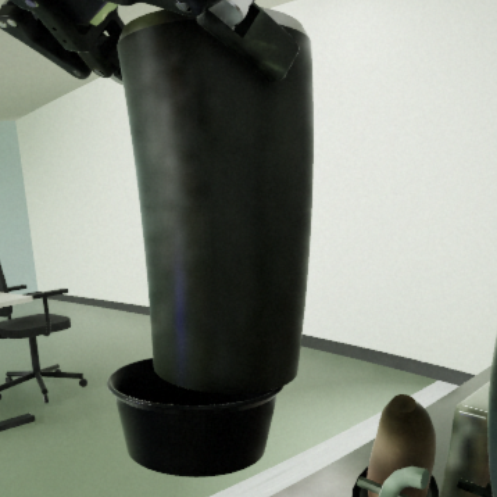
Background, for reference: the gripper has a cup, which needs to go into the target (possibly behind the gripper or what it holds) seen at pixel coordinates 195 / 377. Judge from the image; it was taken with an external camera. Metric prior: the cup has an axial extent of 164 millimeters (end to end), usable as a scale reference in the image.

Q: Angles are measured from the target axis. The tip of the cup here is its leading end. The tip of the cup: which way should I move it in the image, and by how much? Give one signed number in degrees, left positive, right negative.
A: -2.1°

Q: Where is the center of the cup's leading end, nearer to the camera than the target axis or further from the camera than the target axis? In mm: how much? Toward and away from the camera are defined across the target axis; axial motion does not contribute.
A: Unclear from this view: somewhere between 3.0 mm further and 13.0 mm further. I'd look again from closer, or from another side.

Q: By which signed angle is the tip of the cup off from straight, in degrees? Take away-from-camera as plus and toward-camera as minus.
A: +3.2°

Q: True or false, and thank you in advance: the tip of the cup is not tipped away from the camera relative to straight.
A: False
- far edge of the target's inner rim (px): (197, 355)
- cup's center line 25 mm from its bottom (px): (226, 316)
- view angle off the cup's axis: 70.7°
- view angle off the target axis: 72.9°
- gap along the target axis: 3.3 mm
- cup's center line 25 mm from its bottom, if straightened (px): (224, 315)
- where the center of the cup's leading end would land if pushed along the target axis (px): (225, 373)
